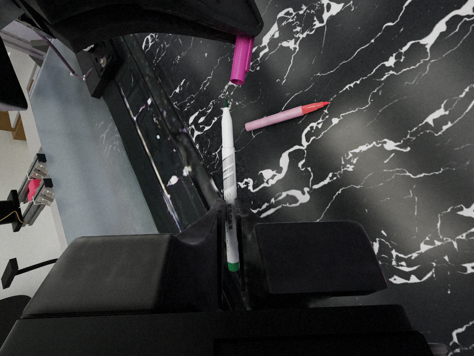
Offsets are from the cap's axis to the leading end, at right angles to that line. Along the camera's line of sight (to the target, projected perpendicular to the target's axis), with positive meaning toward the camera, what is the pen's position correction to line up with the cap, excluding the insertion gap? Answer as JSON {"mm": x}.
{"mm": -5.3}
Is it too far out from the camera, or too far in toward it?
Too far in toward the camera, 5.3 mm.
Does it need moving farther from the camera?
Yes.
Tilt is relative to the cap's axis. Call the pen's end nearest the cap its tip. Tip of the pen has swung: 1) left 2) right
1
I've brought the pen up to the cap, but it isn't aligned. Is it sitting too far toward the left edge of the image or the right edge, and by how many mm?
The left edge, 6.6 mm
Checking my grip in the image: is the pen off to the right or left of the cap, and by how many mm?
Left, 6.6 mm
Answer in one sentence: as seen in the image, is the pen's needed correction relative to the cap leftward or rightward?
Its needed correction is rightward.
